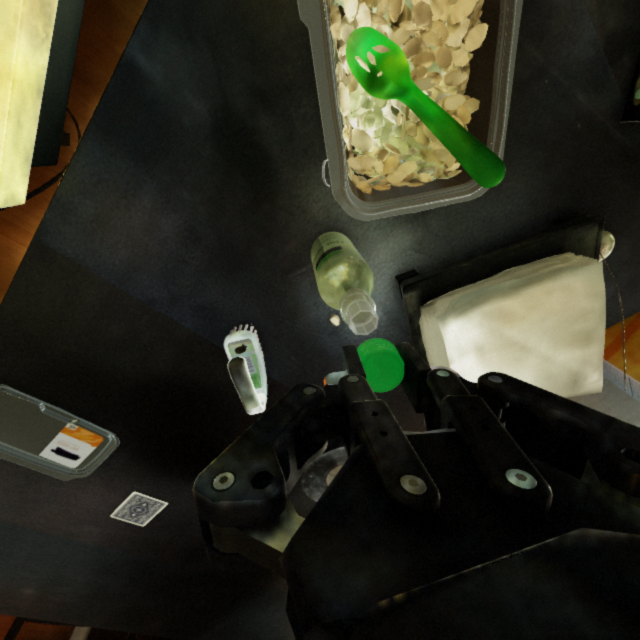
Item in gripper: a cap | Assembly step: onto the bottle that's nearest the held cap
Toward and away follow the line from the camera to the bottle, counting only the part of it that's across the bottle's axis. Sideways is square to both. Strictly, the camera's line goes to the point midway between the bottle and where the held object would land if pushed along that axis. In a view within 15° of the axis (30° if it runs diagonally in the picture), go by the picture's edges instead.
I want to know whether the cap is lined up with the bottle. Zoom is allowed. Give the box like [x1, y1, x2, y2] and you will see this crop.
[320, 290, 430, 400]
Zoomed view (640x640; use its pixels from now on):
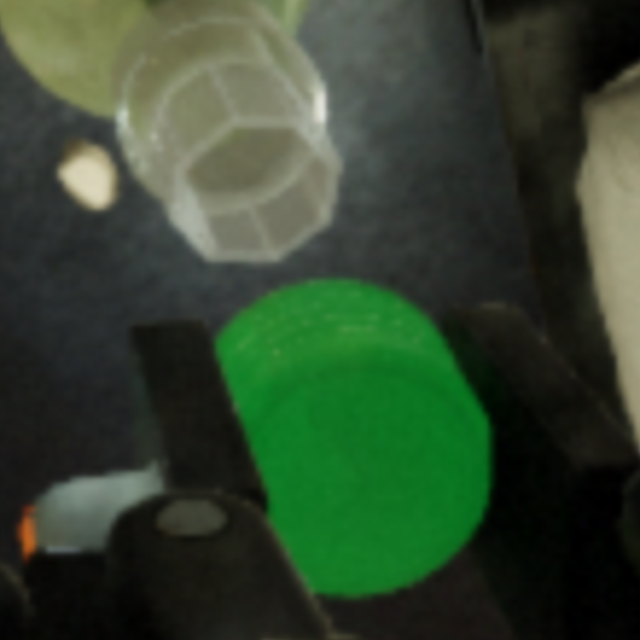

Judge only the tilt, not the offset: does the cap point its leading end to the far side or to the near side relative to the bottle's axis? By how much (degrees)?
12° to the far side

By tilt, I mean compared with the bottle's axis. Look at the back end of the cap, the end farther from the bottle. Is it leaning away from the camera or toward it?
Toward it

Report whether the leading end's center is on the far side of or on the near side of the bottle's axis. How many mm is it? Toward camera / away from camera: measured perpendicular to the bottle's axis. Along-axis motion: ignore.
4.2 mm to the far side

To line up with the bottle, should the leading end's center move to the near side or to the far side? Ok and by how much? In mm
4.2 mm to the near side

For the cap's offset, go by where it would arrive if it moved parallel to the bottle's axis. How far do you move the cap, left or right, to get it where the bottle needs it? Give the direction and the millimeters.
2.3 mm right

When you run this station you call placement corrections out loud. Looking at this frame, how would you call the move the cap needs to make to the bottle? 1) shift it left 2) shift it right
2

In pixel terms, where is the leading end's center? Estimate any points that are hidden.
[321, 393]

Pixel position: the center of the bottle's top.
[255, 191]

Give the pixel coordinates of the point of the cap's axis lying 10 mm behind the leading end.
[341, 439]

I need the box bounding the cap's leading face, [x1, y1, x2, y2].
[194, 274, 449, 507]

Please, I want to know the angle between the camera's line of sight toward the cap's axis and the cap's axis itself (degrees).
27

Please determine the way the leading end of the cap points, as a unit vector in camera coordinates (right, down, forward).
[-0.01, -0.31, 0.95]

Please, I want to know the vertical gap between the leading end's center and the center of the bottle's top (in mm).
31.7

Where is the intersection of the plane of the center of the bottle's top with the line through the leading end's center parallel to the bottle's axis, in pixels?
[249, 228]

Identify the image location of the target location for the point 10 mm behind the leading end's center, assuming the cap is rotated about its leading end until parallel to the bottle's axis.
[349, 456]
